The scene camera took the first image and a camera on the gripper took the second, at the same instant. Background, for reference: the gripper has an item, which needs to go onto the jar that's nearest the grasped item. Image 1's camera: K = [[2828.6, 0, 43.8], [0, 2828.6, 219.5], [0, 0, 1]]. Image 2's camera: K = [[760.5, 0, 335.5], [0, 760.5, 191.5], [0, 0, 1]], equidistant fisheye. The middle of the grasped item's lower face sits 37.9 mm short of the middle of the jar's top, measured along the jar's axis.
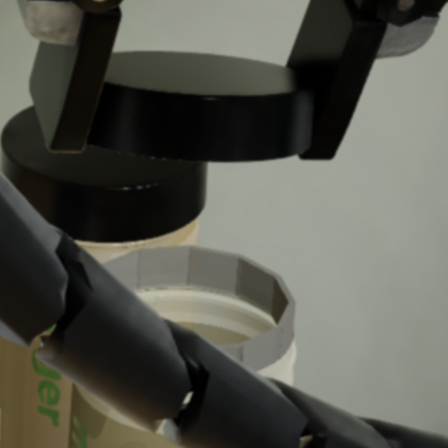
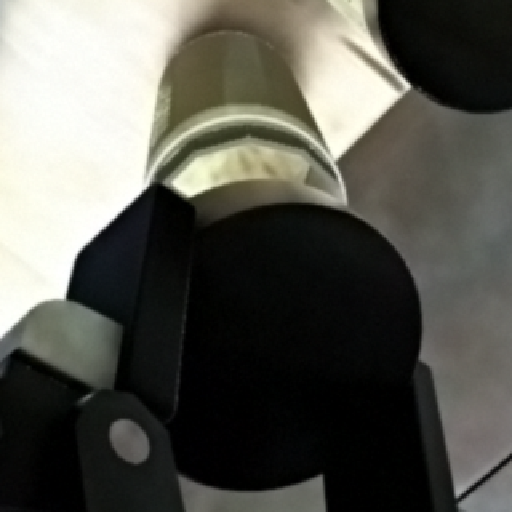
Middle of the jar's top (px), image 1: [189, 296]
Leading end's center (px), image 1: [186, 135]
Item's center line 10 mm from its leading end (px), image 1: [190, 87]
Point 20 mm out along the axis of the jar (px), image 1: [195, 212]
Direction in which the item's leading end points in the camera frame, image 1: [-0.06, 0.97, 0.23]
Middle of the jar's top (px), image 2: [248, 236]
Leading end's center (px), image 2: [254, 325]
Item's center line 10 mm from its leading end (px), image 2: [274, 351]
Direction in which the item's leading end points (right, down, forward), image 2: [-0.41, -0.26, 0.88]
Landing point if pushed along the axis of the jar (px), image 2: [239, 227]
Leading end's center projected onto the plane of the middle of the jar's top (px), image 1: [175, 296]

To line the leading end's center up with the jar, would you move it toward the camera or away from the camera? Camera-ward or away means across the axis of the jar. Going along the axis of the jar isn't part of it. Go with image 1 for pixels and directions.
Away

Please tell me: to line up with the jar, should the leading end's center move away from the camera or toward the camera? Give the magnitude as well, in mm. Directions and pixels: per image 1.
Away, 0.7 mm

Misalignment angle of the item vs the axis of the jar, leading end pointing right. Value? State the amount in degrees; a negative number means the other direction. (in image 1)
0

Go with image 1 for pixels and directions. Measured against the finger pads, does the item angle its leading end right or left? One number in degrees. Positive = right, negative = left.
+1

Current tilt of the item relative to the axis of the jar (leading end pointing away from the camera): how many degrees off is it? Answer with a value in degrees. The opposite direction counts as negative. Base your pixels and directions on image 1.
-15

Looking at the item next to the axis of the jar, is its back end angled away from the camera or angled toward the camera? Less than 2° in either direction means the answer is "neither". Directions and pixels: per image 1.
Away

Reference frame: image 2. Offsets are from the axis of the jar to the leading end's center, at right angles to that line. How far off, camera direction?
2.4 mm too close to the camera.

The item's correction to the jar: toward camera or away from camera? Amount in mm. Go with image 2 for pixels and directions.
Away from camera, 2.4 mm.

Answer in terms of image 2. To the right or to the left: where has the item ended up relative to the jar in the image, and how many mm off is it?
To the left, 1.7 mm

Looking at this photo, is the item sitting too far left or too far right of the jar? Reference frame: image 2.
It's sitting too far left.
